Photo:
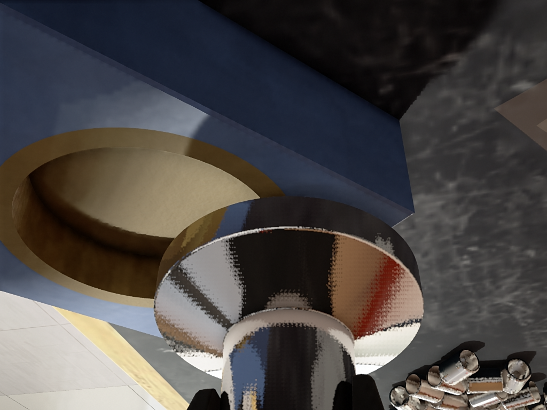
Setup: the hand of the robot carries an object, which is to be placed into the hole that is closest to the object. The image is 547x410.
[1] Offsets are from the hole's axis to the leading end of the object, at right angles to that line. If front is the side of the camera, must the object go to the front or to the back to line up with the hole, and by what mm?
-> To the back, 8.0 mm.
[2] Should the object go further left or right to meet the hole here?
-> left
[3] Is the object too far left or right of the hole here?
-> right
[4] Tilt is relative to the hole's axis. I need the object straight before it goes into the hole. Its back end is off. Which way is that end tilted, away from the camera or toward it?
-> Toward the camera.
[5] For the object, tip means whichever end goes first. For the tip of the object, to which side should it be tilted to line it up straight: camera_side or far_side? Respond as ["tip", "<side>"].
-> ["tip", "camera_side"]
